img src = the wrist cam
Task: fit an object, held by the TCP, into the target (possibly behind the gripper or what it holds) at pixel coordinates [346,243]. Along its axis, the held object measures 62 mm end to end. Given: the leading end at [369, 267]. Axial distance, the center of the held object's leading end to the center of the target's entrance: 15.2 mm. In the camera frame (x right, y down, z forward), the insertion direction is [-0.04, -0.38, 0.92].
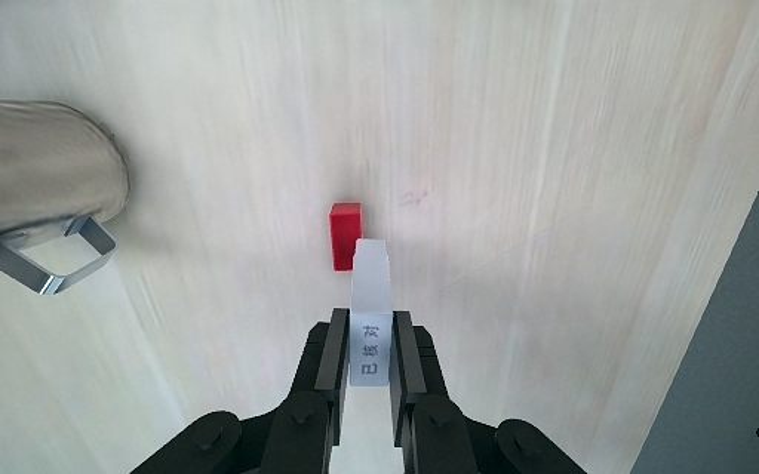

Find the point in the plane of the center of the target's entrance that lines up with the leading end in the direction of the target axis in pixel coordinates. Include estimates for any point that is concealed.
[369, 255]
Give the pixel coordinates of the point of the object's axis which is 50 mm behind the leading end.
[369, 329]
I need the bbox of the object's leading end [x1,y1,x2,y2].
[356, 238, 384, 294]
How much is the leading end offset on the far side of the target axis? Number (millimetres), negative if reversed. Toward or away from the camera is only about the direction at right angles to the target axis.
7.3
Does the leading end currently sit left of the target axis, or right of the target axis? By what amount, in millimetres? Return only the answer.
Right, 14.0 mm
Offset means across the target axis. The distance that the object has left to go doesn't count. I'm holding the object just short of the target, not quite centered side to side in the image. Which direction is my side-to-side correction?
Leftward.
